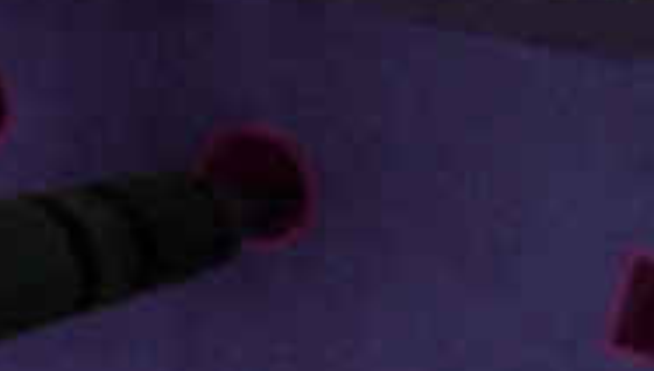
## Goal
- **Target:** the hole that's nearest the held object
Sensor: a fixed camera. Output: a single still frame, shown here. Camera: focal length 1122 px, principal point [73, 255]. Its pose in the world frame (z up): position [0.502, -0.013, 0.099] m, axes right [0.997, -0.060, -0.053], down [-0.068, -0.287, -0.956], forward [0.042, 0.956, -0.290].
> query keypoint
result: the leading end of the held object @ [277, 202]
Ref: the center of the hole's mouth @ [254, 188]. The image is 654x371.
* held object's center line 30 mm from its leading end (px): [15, 273]
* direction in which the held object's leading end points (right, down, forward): [0.63, -0.17, 0.76]
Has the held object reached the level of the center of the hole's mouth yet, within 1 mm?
yes
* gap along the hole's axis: 0.6 mm
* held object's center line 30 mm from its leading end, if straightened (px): [21, 320]
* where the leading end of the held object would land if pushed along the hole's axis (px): [281, 200]
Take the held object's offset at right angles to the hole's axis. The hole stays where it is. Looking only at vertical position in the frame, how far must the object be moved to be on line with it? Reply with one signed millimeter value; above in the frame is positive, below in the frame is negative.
+1.6 mm
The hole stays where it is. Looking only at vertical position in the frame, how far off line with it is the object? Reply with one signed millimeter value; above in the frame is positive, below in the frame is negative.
-1.6 mm
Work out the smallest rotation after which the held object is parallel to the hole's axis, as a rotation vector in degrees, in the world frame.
[4, -3, 1]
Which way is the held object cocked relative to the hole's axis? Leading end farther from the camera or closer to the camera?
farther
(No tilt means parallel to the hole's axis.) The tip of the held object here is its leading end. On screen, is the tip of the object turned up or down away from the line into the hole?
down
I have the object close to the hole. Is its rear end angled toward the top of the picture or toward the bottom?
Top
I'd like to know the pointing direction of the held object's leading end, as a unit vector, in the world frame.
[0.67, 0.73, -0.09]
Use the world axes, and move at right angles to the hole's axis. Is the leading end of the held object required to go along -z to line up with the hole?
no
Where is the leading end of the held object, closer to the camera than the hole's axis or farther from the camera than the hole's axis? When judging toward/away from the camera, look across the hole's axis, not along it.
closer
